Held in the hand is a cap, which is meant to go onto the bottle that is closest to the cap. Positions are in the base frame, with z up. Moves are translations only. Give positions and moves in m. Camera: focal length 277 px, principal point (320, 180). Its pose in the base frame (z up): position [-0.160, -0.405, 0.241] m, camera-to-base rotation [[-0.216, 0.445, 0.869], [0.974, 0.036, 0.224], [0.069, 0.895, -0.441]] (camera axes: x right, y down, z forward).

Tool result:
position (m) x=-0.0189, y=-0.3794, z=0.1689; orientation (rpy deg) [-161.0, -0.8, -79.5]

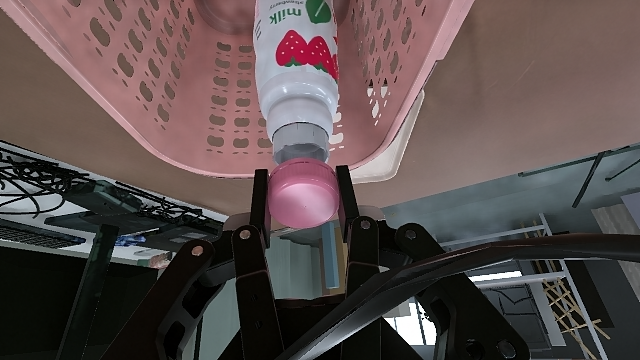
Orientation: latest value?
[-161.0, -0.8, -79.5]
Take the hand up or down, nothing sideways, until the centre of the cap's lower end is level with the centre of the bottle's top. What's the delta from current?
x=0.0000, y=0.0000, z=-0.0182
